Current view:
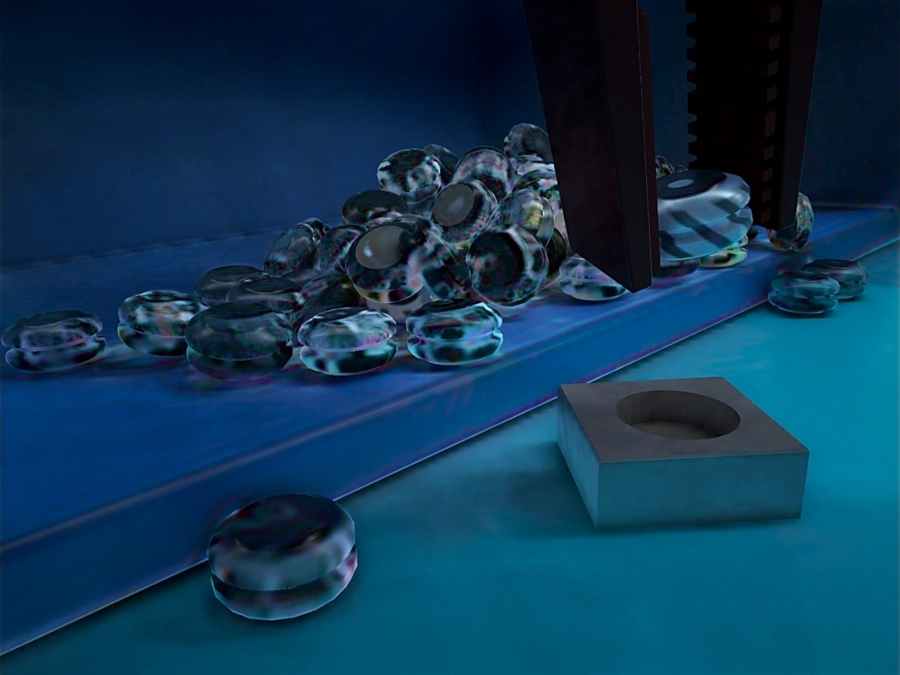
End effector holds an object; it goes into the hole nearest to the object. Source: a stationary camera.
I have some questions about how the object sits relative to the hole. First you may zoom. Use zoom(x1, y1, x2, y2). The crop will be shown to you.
zoom(460, 120, 870, 530)
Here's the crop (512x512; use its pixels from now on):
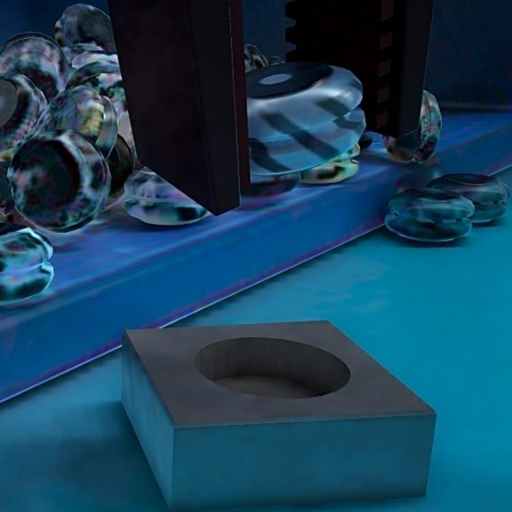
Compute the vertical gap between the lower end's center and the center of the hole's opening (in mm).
32.3 mm
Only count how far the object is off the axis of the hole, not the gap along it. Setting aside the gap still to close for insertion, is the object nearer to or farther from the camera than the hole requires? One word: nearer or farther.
farther
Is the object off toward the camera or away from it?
away
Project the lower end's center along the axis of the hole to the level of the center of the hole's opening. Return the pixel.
x=271, y=355
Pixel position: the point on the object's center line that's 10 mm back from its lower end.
x=277, y=91
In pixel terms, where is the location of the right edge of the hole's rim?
x=350, y=373
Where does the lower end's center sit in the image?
x=286, y=155
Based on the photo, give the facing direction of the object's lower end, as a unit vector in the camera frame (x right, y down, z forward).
[0.27, 0.87, 0.40]
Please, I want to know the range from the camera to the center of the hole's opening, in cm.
14.4 cm
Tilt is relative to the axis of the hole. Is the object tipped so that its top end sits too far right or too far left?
left
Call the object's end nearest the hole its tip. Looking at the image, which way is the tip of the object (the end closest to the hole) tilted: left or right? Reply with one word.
right
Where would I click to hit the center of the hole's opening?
x=270, y=365
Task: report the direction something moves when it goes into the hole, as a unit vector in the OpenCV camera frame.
[0.03, 0.95, 0.31]
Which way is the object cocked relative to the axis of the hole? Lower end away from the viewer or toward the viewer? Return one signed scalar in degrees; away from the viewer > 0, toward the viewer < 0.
11.0
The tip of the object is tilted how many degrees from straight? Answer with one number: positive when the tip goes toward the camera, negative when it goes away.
-11.0°
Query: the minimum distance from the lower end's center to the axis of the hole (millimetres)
4.2 mm
